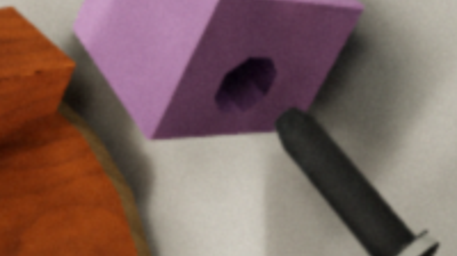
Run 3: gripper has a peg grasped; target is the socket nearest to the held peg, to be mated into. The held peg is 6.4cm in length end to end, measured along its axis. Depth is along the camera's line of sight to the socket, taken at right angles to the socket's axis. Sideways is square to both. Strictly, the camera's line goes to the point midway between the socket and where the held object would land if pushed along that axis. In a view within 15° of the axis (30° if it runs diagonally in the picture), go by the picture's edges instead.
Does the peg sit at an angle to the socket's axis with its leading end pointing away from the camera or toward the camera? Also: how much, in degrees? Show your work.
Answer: If it were straight, the peg would be seen about 58° from end-on
It's seen about 70° from end-on
Its tail end leans 70 - 58 = 12° away from the camera, so its leading end points toward the camera
So: 12 degrees toward
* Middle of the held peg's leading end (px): (284, 116)
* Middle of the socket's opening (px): (246, 85)
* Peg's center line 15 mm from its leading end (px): (341, 184)
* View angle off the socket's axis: 54 degrees
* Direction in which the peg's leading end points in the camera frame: [-0.62, -0.66, 0.43]
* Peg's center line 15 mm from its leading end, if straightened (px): (338, 177)
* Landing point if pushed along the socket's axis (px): (249, 75)
